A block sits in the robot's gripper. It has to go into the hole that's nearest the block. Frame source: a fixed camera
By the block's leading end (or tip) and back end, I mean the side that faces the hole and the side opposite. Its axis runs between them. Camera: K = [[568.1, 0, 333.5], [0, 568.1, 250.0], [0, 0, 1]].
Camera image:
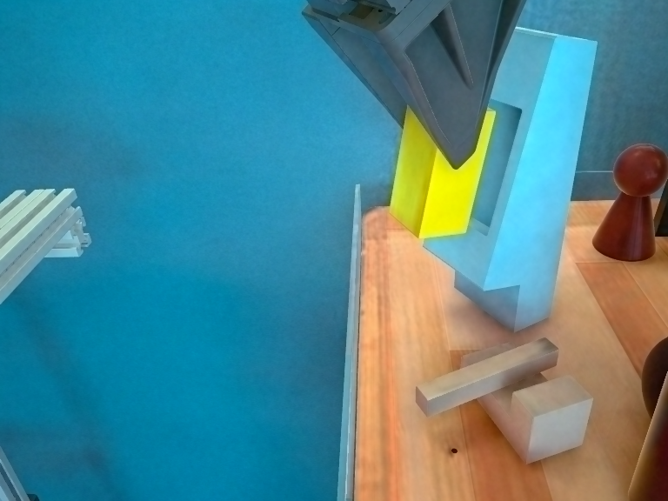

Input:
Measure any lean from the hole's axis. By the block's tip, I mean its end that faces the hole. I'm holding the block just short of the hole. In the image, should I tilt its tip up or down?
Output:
Down

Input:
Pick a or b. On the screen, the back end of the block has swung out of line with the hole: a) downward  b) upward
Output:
a

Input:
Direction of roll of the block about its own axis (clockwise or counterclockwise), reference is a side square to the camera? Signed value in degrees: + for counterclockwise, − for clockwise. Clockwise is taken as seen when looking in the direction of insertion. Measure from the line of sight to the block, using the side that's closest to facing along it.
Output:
-23

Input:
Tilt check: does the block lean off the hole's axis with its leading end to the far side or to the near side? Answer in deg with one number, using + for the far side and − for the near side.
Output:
-4

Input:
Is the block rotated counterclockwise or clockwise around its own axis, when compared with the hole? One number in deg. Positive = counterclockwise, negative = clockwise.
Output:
-2

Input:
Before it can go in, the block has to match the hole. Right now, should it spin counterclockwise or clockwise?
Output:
counterclockwise
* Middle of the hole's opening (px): [481, 165]
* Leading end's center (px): [462, 164]
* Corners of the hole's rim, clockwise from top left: [475, 93], [522, 109], [487, 236], [447, 212]
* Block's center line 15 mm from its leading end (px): [436, 166]
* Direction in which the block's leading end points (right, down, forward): [0.90, -0.11, 0.41]
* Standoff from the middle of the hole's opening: 12 mm
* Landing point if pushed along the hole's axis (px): [482, 164]
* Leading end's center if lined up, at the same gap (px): [462, 166]
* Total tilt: 5°
